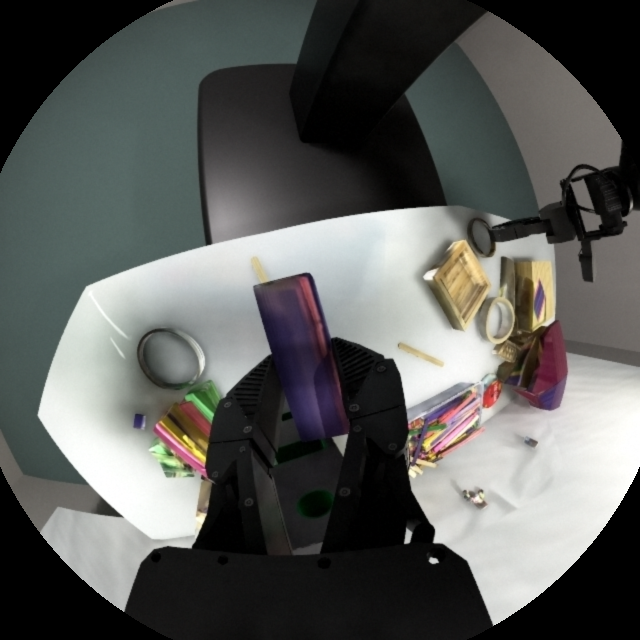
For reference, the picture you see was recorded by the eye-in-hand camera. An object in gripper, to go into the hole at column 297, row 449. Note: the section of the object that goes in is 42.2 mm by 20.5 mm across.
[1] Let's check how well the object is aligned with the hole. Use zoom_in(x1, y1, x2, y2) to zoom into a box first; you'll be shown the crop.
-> zoom_in(150, 240, 460, 550)
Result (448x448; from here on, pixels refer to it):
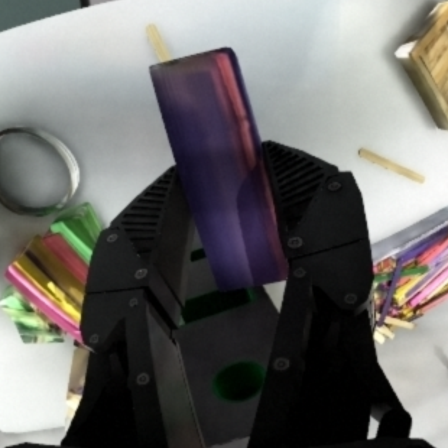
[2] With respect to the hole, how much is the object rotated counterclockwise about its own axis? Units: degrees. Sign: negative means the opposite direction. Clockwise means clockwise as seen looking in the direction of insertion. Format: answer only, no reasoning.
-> -16
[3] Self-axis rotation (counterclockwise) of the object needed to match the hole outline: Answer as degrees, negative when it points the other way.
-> 16
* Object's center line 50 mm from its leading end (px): (234, 200)
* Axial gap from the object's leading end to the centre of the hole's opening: 9 mm
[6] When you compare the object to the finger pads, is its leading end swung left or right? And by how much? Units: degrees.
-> Left, 2°
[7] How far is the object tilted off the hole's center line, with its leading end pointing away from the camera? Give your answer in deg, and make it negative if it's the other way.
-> 5
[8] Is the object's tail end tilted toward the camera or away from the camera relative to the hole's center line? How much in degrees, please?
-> Toward, 5°
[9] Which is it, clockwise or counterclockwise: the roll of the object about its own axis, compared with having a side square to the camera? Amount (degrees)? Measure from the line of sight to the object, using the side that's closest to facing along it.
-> Clockwise, 9°
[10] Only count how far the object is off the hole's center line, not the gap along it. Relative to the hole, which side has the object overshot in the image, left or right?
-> Right
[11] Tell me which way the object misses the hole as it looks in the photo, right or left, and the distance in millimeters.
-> Right, 29 millimeters
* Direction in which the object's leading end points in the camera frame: [0.24, 0.94, 0.24]
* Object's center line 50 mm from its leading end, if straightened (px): (232, 197)
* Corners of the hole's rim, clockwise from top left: (175, 304), (243, 280), (253, 300), (178, 325)
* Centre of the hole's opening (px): (212, 303)
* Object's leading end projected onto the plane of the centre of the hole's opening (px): (262, 289)
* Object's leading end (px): (258, 276)
